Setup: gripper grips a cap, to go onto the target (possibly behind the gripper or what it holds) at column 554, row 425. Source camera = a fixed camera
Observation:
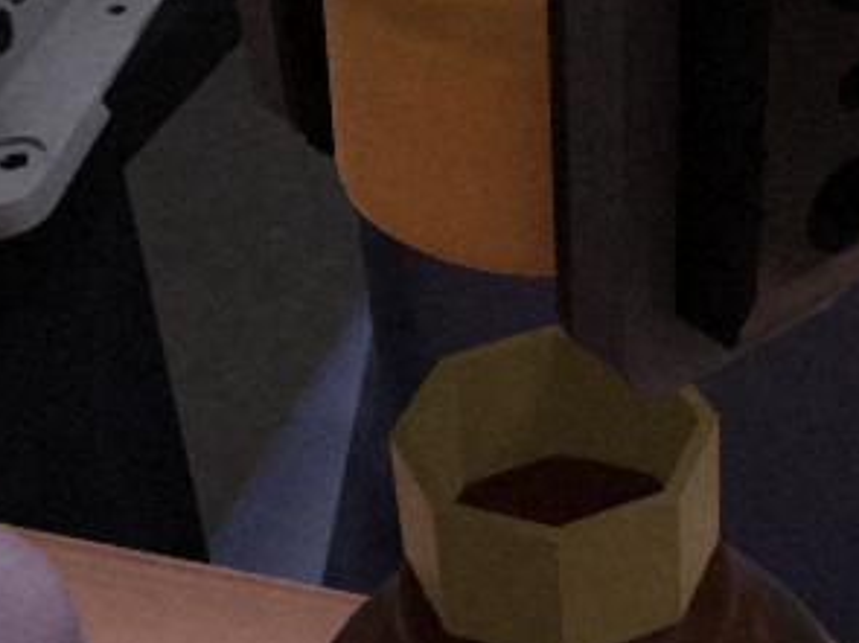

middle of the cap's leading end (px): x=556, y=161
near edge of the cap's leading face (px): x=564, y=285
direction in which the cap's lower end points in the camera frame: [-0.01, 0.82, 0.57]
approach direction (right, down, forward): [0.03, 0.80, 0.60]
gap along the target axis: 23.5 mm
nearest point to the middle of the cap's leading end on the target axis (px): x=538, y=173
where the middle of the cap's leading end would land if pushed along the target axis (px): x=570, y=412

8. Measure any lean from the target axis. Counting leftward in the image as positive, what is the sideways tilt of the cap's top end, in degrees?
-2°

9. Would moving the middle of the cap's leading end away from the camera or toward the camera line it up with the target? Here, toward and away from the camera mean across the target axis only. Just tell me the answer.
toward

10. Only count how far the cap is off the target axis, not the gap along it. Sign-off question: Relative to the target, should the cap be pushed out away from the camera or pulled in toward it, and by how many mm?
In toward the camera, 1.5 mm

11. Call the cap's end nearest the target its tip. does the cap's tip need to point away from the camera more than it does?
yes

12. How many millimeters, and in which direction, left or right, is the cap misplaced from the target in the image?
1.3 mm, right
